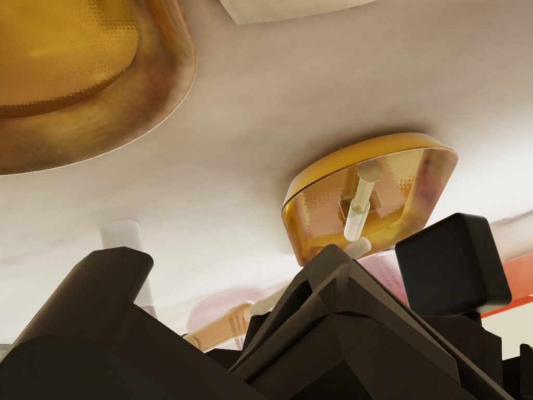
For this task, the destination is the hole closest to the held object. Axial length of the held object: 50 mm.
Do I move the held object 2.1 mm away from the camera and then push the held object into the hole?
No. That move goes the wrong way. Shift the held object 2.1 mm toward the camera. Then push it straight in.
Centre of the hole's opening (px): (250, 315)
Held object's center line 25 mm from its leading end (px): (304, 281)
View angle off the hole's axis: 37.3°
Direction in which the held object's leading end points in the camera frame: [-0.54, 0.45, 0.71]
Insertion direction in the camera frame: [-0.53, 0.46, 0.71]
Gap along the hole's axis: 0.3 mm
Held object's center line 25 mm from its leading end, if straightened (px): (303, 280)
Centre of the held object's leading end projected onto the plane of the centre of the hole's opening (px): (254, 311)
